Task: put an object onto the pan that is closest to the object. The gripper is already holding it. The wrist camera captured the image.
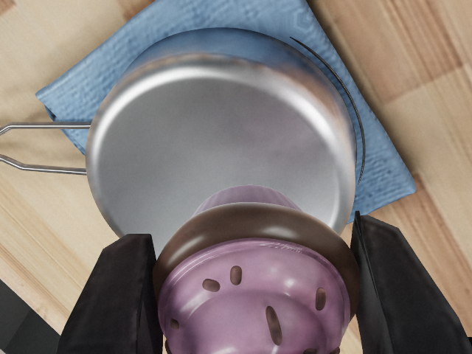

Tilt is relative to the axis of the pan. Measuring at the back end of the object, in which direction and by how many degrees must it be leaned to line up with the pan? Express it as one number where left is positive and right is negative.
+12°

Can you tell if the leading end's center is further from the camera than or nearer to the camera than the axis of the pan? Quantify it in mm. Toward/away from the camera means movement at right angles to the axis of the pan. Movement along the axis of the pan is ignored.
8.7 mm nearer

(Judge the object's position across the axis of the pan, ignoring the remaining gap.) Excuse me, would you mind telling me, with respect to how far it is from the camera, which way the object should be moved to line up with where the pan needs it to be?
Farther from the camera

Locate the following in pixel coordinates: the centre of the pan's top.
(212, 191)

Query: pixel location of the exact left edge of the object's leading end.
(192, 217)

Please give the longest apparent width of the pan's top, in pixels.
264

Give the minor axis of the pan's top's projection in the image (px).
213

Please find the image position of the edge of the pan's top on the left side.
(86, 154)

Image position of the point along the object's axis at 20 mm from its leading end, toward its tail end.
(251, 277)

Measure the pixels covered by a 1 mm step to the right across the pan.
3.1

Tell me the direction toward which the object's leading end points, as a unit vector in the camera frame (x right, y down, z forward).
[-0.05, -0.57, 0.82]

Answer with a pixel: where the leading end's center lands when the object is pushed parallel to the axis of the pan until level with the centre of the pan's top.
(256, 181)
